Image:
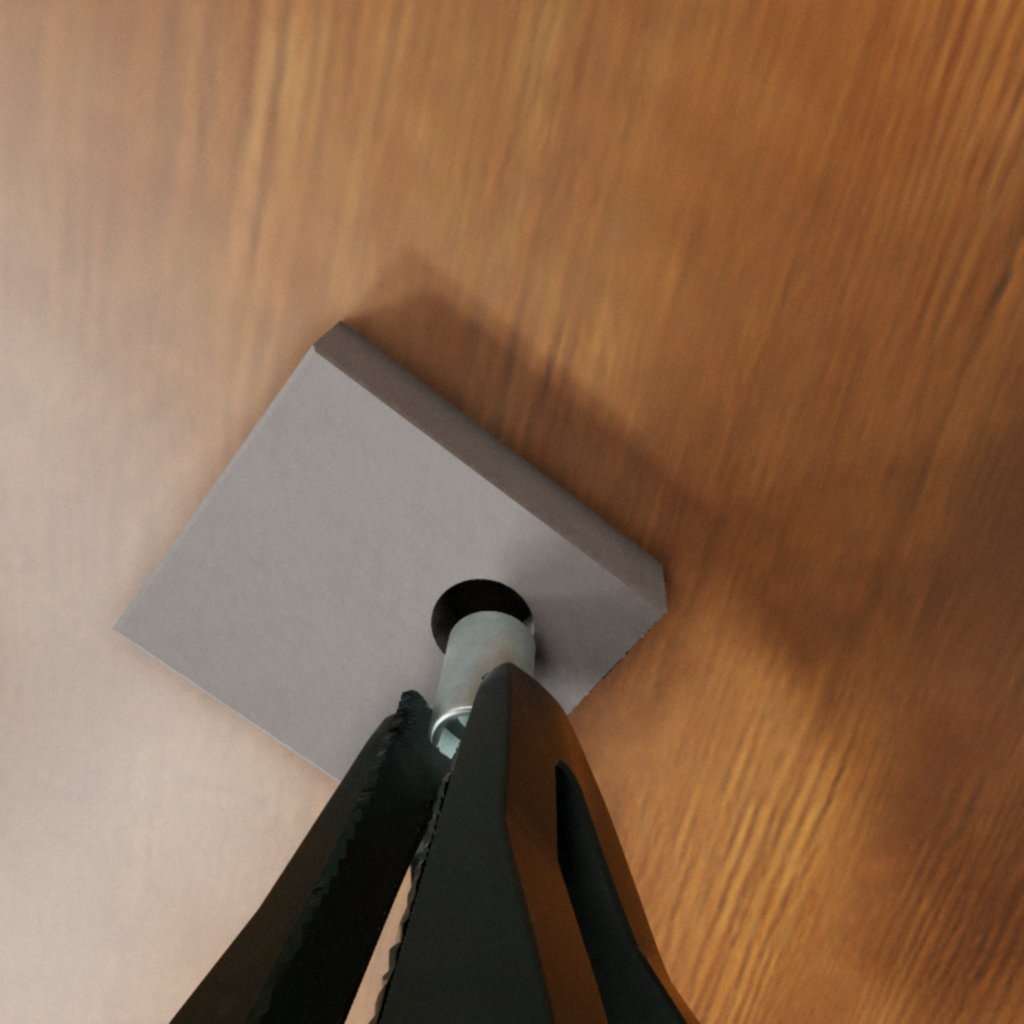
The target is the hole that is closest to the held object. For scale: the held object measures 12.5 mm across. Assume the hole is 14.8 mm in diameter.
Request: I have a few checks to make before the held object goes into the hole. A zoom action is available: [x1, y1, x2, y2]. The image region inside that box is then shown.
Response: [340, 490, 590, 740]
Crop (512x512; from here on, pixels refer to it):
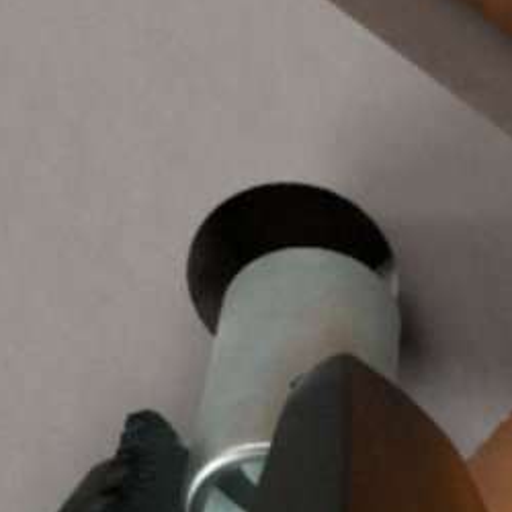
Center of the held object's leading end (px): (311, 315)
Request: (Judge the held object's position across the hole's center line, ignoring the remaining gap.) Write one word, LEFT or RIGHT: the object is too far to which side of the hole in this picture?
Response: RIGHT
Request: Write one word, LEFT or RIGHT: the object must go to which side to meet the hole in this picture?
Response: LEFT
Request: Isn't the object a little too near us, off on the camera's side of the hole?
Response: No
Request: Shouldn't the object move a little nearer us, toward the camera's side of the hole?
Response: Yes
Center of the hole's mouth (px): (291, 278)
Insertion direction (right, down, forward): [0.08, -0.36, 0.93]
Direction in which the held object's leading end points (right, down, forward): [0.09, -0.51, 0.85]
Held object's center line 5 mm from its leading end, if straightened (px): (304, 350)
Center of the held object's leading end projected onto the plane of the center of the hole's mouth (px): (314, 303)
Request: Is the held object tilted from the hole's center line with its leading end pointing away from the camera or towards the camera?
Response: Towards
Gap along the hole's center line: 1.8 mm
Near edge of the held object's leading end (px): (328, 245)
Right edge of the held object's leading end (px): (399, 333)
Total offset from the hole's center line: 2.5 mm
